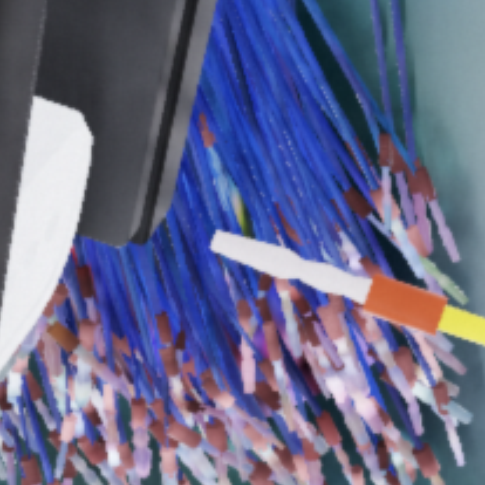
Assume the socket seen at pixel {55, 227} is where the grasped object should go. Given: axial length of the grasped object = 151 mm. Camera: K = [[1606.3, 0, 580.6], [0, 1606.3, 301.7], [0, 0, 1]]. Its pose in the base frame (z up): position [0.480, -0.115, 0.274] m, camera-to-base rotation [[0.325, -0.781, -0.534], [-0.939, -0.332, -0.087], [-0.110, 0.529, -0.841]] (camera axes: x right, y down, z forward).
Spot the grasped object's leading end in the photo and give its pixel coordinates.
[213, 239]
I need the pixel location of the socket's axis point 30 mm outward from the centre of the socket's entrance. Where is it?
[423, 355]
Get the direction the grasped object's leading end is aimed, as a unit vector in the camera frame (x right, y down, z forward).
[-0.94, -0.32, -0.10]
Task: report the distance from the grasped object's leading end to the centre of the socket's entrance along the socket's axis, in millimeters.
12.6 mm
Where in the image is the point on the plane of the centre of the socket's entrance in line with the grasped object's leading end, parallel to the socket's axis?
[49, 182]
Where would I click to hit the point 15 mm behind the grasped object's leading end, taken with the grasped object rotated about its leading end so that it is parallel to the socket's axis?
[406, 307]
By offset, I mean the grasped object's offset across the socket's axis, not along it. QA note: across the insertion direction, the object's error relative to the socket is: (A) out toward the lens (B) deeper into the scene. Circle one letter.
A
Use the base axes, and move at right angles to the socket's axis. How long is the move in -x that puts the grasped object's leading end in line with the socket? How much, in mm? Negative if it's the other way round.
6.4
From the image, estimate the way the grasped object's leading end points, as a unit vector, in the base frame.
[0.00, 1.00, 0.02]
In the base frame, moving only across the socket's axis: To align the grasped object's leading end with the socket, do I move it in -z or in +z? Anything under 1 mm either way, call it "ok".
-z
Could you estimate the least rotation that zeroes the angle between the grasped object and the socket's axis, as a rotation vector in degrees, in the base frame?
[-1, 0, 0]
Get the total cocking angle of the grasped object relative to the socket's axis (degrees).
0.8°
